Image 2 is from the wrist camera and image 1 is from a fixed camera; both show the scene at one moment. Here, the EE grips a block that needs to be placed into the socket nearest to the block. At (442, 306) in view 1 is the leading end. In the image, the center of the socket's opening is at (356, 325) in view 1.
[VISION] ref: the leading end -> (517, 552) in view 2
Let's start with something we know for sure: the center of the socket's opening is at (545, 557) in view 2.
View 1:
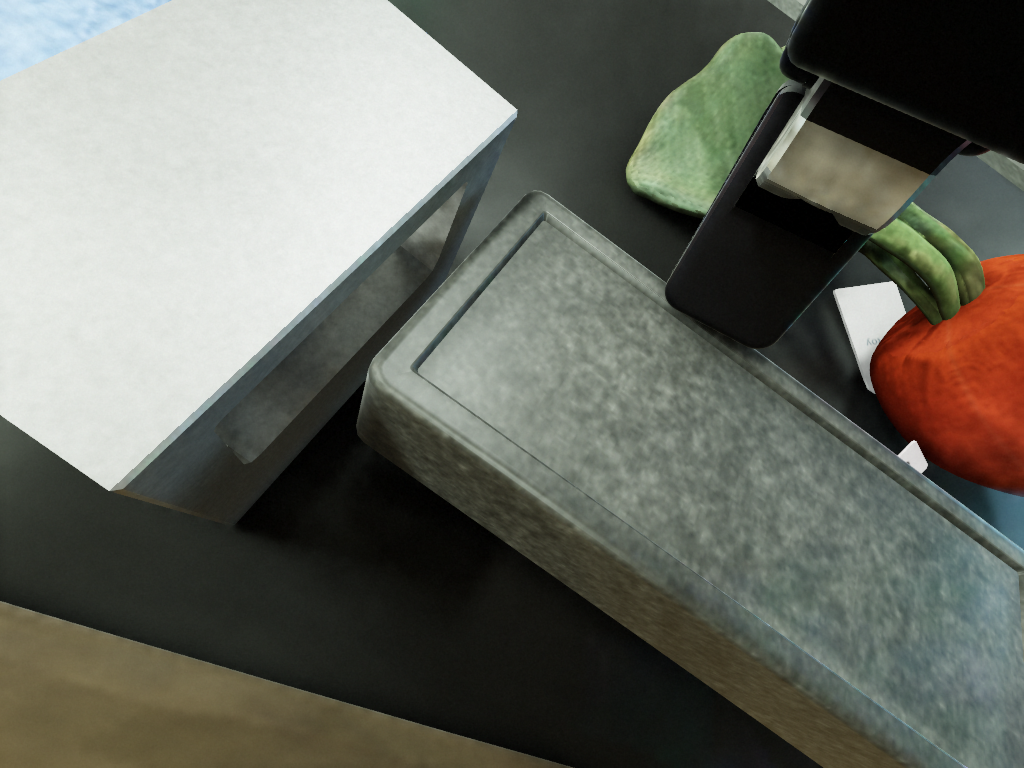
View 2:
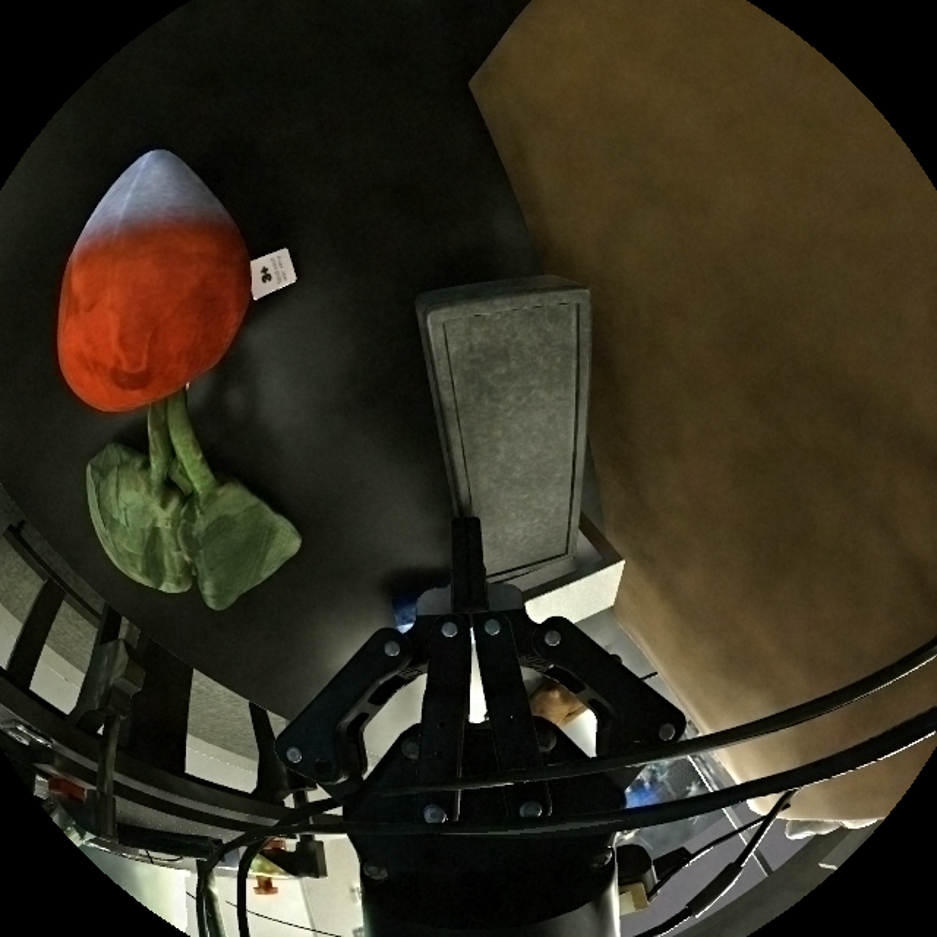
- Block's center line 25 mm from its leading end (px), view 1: (549, 383)
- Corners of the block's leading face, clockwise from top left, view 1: (533, 182), (489, 271), (349, 433), (361, 368)
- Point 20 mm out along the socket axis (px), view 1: (450, 398)
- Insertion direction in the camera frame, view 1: [-0.78, -0.61, -0.08]
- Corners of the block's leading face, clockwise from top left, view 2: (462, 545), (553, 521), (574, 558), (475, 587)
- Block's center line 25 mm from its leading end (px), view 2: (515, 519)
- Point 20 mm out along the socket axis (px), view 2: (546, 531)
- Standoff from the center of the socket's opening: 8 mm
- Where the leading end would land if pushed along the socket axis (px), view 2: (517, 563)
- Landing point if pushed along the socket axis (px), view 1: (408, 278)
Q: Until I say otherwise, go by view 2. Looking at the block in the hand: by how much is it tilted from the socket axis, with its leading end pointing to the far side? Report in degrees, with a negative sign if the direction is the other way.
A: 3
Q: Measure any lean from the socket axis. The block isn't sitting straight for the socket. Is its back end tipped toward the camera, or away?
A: Toward
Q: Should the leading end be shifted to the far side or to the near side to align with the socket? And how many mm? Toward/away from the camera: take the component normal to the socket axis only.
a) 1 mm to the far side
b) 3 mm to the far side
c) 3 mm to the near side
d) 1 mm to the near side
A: b
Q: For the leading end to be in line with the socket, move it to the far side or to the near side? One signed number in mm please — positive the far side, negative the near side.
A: 3
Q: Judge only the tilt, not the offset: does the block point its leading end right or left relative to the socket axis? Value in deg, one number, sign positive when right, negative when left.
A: 0
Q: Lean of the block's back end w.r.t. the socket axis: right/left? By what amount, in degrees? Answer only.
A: 0 degrees
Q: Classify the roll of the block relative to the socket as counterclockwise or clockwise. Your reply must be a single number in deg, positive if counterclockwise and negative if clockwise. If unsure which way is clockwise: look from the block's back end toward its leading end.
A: -5
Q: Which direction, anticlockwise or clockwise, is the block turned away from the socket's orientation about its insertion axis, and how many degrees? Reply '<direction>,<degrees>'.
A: clockwise,5
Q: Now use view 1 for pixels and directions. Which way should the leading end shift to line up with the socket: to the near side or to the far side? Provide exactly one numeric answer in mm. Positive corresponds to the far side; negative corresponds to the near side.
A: -9
